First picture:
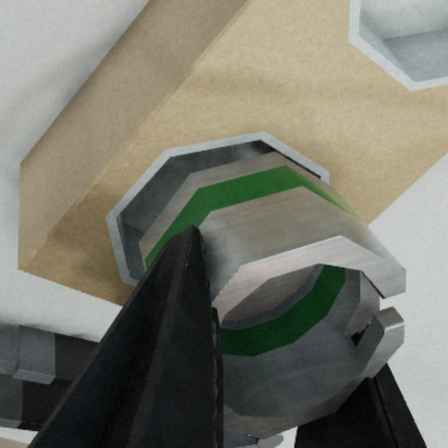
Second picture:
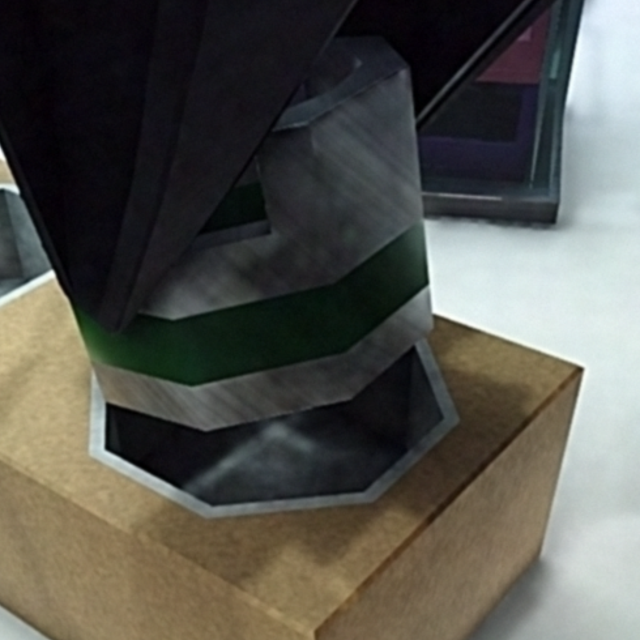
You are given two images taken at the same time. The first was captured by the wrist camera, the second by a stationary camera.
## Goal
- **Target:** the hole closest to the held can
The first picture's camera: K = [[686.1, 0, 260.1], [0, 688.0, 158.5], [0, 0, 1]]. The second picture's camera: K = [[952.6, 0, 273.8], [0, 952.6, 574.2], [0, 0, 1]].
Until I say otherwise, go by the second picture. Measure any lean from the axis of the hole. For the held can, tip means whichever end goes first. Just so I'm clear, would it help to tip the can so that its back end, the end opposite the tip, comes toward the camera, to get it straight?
Yes

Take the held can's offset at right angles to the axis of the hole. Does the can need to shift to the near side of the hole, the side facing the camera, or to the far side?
near

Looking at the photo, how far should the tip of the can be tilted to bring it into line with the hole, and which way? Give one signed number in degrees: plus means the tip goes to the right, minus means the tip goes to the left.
-9.1°

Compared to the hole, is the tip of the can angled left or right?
Right.

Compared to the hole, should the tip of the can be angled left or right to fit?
Left.
